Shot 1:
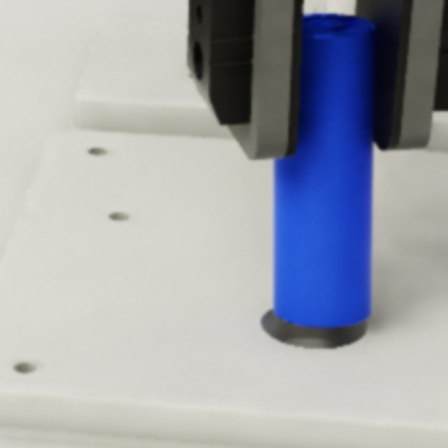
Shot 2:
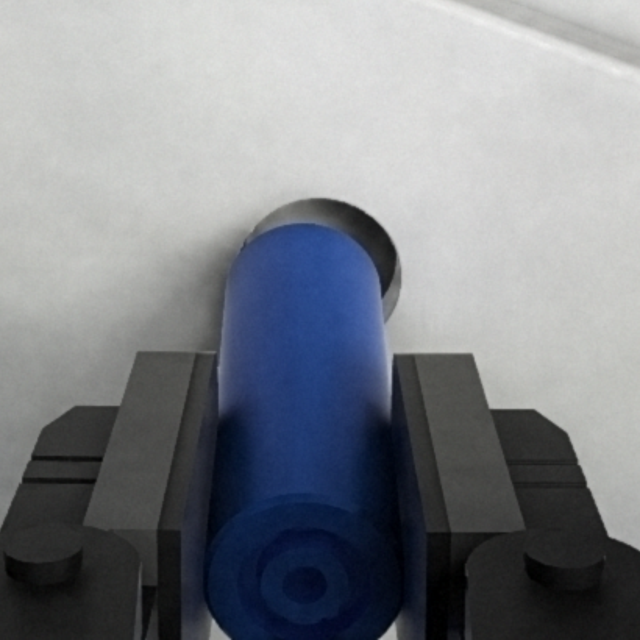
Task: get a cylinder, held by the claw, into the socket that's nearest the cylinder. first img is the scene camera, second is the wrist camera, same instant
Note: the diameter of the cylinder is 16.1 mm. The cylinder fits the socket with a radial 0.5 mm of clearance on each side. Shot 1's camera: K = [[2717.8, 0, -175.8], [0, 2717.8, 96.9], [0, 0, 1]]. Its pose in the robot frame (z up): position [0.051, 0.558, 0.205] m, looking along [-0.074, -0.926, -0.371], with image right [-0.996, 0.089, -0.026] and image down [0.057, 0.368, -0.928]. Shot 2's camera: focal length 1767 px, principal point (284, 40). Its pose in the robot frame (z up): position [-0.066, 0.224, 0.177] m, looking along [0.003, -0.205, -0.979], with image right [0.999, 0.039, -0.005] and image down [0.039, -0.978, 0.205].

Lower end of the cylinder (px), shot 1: (322, 313)
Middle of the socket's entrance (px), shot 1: (314, 324)
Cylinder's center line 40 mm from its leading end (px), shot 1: (323, 79)
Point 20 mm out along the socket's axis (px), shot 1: (319, 213)
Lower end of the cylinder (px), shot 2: (302, 291)
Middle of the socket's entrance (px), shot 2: (318, 278)
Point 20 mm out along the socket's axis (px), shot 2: (321, 349)
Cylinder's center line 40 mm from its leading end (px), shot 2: (304, 515)
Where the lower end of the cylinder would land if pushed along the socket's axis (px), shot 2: (302, 286)
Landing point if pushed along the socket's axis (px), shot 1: (321, 320)
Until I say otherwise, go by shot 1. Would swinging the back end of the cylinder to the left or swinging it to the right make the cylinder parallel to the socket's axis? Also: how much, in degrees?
Right, 2 degrees
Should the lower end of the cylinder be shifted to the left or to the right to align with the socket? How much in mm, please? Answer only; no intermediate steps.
Left, 1.2 mm
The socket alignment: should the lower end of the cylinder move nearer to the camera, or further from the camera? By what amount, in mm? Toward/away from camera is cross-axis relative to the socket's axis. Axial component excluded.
Nearer, 1.4 mm
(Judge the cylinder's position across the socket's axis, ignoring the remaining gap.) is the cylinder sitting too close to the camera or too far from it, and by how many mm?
too far from the camera, 1.4 mm
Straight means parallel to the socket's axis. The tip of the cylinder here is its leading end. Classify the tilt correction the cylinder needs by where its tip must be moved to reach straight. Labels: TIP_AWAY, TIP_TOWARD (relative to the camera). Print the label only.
TIP_AWAY
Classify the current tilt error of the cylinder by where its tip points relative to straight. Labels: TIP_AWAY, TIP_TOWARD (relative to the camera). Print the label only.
TIP_TOWARD
